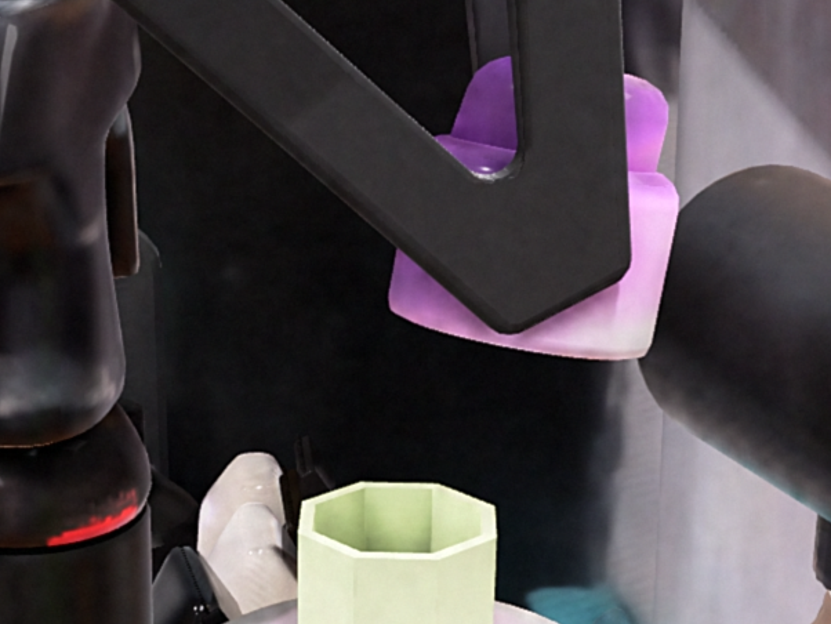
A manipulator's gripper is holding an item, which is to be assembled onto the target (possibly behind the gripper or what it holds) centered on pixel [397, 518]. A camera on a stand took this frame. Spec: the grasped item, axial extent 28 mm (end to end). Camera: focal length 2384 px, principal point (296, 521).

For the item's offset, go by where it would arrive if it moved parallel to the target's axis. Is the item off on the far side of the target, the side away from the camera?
Yes

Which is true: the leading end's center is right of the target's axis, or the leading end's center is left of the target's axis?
right

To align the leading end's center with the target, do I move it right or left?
left

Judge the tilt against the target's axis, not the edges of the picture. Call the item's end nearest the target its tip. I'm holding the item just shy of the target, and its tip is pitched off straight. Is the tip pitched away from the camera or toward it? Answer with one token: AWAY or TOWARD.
TOWARD

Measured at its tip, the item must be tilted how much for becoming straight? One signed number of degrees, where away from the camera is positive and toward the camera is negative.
+11.6°

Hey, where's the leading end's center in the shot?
(516, 333)

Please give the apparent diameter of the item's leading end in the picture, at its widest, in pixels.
266 px

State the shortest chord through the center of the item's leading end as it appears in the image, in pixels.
32 px

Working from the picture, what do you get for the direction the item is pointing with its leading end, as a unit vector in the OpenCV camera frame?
[-0.17, 0.96, 0.21]

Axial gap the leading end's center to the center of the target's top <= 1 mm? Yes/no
no

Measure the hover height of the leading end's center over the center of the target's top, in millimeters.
20.5 mm

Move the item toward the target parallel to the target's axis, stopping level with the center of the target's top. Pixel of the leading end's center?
(510, 515)
